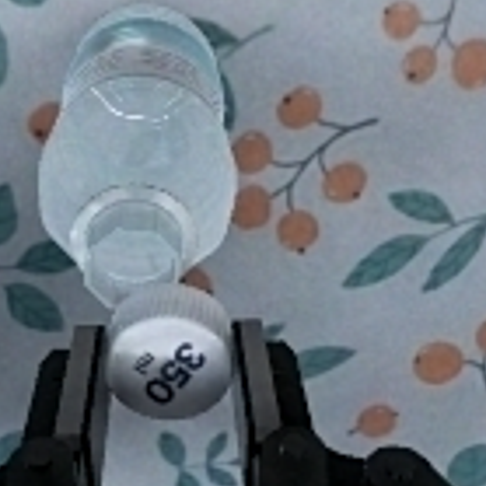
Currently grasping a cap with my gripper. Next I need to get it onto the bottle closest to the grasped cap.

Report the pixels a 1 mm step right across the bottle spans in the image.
4.2
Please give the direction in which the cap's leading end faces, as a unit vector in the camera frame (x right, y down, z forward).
[-0.01, -0.46, 0.89]
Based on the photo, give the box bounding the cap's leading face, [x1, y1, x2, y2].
[109, 282, 232, 383]
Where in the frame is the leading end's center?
[171, 334]
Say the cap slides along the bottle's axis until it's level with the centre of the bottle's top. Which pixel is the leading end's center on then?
[171, 316]
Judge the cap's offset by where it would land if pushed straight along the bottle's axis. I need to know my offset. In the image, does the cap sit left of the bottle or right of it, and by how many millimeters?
Right of it, 10 mm
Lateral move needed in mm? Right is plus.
-10 mm
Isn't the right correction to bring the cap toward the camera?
Yes
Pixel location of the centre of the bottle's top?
[132, 271]
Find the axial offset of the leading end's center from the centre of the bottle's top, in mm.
7
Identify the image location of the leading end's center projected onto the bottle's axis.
[131, 288]
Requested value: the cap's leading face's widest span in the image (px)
123
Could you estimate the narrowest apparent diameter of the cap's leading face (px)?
100
